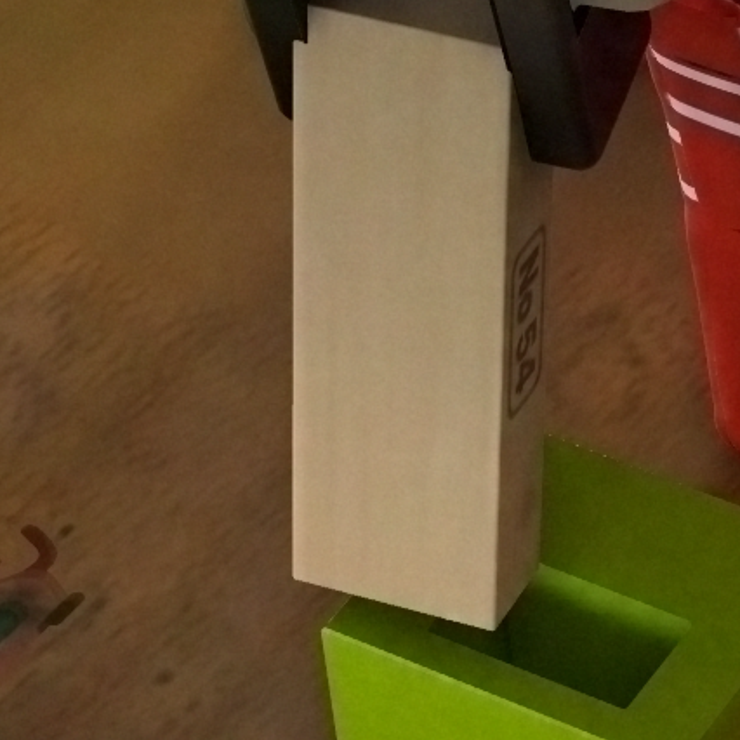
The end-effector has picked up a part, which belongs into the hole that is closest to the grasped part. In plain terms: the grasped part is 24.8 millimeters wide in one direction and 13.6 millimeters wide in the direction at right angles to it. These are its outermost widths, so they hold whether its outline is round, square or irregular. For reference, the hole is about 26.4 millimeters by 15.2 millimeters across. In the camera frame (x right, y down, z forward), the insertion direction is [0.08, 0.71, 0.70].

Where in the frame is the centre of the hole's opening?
(559, 626)
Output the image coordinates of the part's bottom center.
(416, 574)
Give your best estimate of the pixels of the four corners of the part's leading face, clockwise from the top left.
(340, 516), (540, 568), (494, 633), (291, 580)
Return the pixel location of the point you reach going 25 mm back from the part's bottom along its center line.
(419, 389)
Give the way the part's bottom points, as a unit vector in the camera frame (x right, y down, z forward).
[-0.02, 0.82, 0.58]
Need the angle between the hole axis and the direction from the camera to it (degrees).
44
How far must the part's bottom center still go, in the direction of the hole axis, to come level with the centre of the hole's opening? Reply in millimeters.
6 mm
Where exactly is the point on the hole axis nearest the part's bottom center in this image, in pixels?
(556, 591)
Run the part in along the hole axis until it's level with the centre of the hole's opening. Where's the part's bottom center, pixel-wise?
(420, 609)
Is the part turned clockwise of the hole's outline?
No.
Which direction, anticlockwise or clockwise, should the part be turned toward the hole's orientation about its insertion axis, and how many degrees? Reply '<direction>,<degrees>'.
clockwise,10
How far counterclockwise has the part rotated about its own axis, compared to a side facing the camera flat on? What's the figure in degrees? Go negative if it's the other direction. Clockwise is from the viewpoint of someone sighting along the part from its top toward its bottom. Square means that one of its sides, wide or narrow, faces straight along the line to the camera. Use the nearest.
-22
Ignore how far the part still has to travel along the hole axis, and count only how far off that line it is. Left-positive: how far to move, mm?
-15 mm
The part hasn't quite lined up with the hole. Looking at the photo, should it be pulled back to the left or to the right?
It should be pulled back to the right.
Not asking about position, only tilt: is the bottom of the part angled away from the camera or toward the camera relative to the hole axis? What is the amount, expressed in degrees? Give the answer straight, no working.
9° toward
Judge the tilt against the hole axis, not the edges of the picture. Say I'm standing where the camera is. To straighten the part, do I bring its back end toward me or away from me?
Toward
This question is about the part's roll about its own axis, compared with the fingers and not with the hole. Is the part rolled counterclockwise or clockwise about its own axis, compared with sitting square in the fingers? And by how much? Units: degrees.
1° clockwise
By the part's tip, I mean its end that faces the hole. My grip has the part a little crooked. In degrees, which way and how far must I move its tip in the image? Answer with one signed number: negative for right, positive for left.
-7°
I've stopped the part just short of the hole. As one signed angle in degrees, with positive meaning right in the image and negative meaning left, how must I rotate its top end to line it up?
-7°
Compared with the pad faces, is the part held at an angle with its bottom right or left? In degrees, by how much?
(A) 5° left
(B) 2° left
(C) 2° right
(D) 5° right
B
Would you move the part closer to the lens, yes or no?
Yes
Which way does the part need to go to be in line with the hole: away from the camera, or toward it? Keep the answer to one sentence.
It needs to go toward the camera.
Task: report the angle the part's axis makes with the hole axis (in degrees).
11
